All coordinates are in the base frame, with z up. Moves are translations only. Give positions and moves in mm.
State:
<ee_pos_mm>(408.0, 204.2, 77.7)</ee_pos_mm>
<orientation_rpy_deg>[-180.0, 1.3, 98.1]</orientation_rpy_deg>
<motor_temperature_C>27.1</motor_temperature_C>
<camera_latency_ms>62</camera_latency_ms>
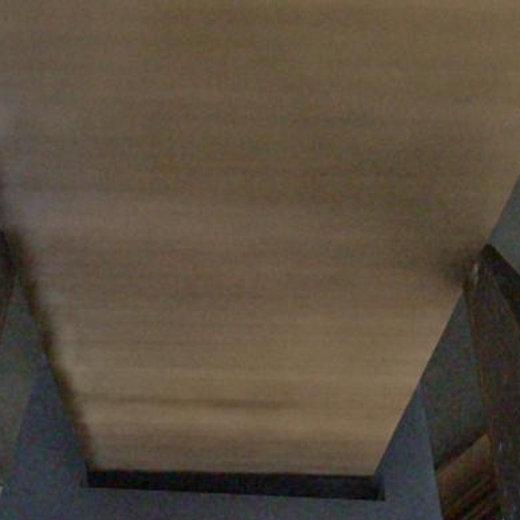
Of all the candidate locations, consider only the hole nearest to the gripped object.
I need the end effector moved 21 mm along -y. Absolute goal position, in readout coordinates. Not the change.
(408.0, 183.2, 77.7)

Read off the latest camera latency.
62 ms
